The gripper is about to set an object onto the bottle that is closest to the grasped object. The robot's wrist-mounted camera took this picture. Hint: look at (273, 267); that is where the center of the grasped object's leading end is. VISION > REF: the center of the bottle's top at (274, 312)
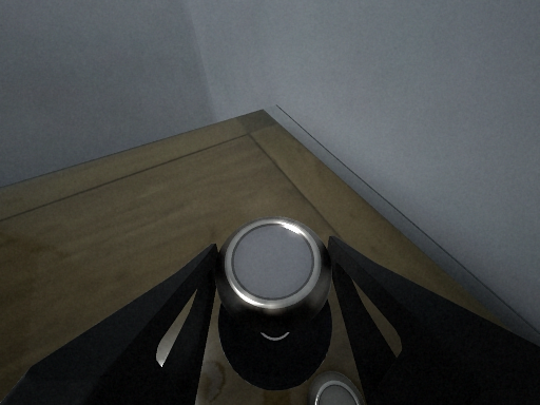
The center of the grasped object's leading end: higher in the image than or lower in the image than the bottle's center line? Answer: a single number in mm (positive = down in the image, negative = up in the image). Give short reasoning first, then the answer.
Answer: Leading end at (273, 267), bottle at (274, 312)
Gap along the axis ≈ 5.5 mm
Pushed straight on, it lands at (273, 270)
Its miss has a component of 42.5 px up in the image
Scale that way ≈ 1.93 px/mm
Offset = 42.5 / 1.93 = 22.0 mm
Answer: -22.0

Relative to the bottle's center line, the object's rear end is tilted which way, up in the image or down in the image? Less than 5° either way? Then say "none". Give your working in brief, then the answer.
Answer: Leading end at (273, 267)
10 mm back along its center line: (272, 258)
If it were straight, that would be at (272, 260)
The difference has a component of 2.2 px up in the image
At about 1.85 px/mm, that's 2.2 / 1.85 = 1.2 mm
Its rear end leans asin(1.2 / 10) = 7° that way, so its leading end points down in the image
Answer: Up
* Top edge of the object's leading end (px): (272, 222)
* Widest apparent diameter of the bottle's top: 134 px
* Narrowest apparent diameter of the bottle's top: 115 px
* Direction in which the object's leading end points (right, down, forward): [0.04, 0.69, 0.72]
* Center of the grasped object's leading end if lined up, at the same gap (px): (274, 311)
